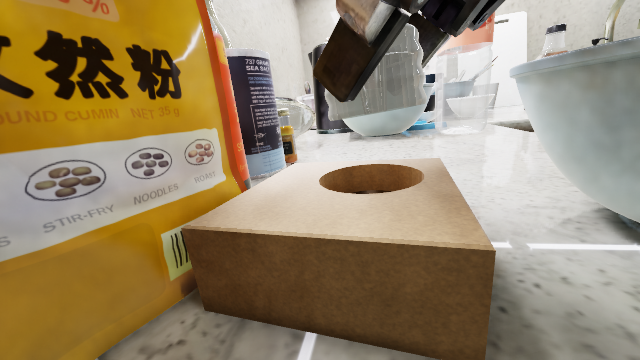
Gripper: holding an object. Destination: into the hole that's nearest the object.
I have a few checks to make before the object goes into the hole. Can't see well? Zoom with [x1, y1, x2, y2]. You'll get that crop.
[240, 30, 450, 240]
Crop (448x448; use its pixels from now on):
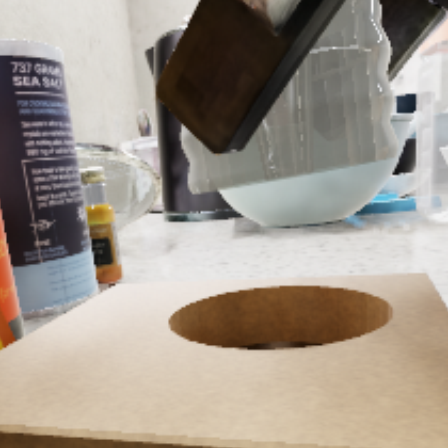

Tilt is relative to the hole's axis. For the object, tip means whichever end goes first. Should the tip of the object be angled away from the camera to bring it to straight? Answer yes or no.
yes

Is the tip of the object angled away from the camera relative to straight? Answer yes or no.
no

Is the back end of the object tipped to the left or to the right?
left

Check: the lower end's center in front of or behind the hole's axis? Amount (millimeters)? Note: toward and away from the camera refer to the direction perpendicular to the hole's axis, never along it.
behind, 16.1 mm

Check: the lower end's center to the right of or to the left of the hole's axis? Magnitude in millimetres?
right, 4.5 mm

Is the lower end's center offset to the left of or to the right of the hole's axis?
right
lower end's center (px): [289, 177]
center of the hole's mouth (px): [276, 311]
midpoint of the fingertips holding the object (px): [256, 131]
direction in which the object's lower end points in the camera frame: [0.18, 0.96, 0.23]
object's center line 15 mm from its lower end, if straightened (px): [286, 112]
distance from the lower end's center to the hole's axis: 16.7 mm
